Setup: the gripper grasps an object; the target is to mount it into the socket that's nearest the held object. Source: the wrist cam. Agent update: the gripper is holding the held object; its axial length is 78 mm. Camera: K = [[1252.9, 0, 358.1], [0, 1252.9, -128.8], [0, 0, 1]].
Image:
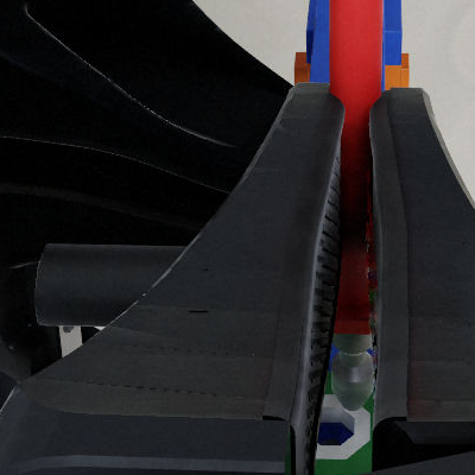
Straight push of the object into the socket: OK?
No. Shift the object 3.0 mm left and 1.7 mm towards the camera. Then guide it straight in.
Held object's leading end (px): x=352, y=403
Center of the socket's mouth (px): x=331, y=426
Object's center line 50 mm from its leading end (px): x=355, y=113
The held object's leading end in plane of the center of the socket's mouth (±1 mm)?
No
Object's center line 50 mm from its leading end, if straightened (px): x=358, y=111
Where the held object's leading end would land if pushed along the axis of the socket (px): x=352, y=417
